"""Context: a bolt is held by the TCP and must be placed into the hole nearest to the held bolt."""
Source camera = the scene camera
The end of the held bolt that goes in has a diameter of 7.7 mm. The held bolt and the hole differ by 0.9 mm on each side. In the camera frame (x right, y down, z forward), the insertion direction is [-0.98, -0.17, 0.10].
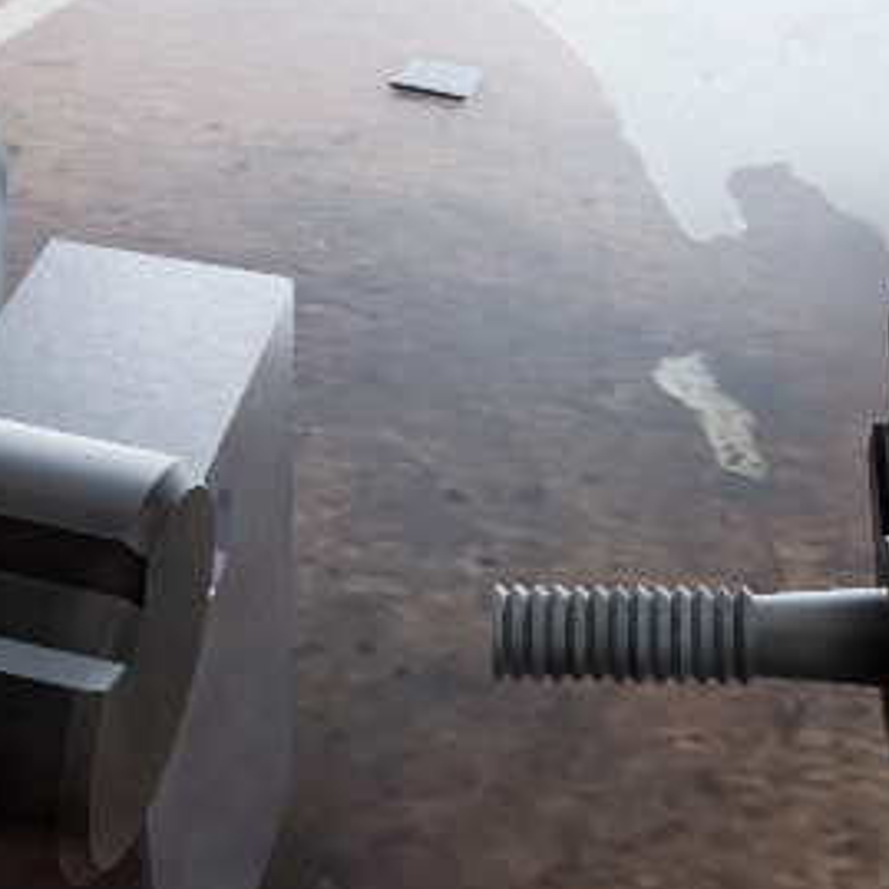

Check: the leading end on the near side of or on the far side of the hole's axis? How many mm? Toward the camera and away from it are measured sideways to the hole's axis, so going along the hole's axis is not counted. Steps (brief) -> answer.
Leading end at (497, 633), hole at (215, 544)
Gap along the axis ≈ 24.0 mm
Pushed straight in, it lands at (205, 578)
Its miss has a component of 3.3 px to the near side
Scale that way ≈ 2.82 px/mm
Offset = 3.3 / 2.82 = 1.2 mm
Final answer: 1.2 mm to the near side
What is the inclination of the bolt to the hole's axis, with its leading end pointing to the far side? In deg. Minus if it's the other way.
4
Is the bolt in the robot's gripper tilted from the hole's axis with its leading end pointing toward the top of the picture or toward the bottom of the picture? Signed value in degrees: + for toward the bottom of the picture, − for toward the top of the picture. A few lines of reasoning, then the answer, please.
Leading end at (497, 633)
20 mm back along its center line: (754, 636)
If it were straight, that would be at (749, 680)
The difference has a component of 44.4 px toward the top of the picture
At about 13.06 px/mm, that's 44.4 / 13.06 = 3.4 mm
Its back end leans asin(3.4 / 20) = 10° that way, so its leading end points toward the bottom of the picture
Final answer: 10
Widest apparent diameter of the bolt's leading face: 100 px
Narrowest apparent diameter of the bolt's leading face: 12 px
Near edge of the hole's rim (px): (202, 541)
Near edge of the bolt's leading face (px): (490, 633)
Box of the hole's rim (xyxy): [197, 487, 232, 602]
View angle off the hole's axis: 77°
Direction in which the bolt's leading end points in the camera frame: [-0.99, 0.02, 0.15]
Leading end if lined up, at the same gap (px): (504, 598)
